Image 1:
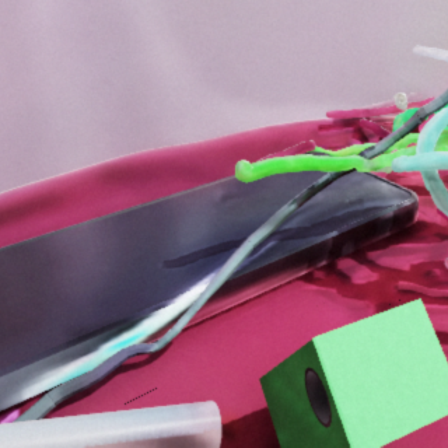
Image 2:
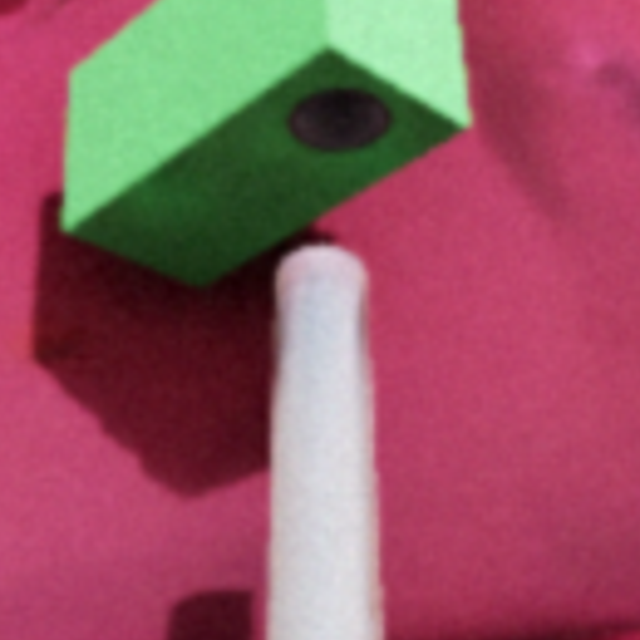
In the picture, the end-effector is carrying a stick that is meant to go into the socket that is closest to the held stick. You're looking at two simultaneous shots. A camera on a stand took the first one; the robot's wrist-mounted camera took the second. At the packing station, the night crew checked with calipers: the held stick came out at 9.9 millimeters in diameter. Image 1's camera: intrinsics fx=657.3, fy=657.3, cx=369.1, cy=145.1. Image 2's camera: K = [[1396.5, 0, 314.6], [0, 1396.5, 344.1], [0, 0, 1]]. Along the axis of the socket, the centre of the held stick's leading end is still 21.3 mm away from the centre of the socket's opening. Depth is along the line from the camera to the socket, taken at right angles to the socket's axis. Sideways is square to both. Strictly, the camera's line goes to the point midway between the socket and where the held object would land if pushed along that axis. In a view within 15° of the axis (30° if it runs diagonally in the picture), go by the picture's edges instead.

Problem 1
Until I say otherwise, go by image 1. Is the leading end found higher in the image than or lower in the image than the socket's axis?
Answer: higher
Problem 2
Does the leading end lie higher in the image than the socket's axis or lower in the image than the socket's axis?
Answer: higher
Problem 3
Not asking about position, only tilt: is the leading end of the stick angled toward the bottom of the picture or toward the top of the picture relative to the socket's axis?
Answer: down
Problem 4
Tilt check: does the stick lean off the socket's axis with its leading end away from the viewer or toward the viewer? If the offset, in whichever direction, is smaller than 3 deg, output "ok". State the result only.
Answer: away
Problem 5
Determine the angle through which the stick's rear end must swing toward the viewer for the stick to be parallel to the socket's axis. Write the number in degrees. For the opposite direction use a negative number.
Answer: -11
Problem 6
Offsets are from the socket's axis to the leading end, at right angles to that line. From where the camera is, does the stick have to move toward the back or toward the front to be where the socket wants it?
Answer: front
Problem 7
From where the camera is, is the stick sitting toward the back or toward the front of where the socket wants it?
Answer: back
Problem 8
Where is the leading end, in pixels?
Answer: (212, 428)
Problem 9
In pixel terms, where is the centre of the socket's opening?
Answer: (317, 397)
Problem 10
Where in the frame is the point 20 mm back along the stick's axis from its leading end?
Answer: (104, 442)
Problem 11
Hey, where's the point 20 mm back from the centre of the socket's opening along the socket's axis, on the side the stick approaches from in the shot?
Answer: (224, 435)
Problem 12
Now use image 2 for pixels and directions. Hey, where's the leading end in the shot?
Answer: (321, 279)
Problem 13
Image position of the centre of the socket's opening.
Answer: (339, 121)
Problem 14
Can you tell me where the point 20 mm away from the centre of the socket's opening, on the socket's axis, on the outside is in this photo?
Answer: (348, 267)
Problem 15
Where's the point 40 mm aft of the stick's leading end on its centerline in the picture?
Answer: (324, 579)
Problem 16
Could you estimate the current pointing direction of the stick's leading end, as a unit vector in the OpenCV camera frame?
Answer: [0.00, -0.72, 0.70]
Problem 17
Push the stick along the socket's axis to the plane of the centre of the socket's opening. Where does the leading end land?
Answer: (313, 122)
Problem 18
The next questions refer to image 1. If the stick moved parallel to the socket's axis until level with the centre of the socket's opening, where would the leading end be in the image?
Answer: (311, 388)
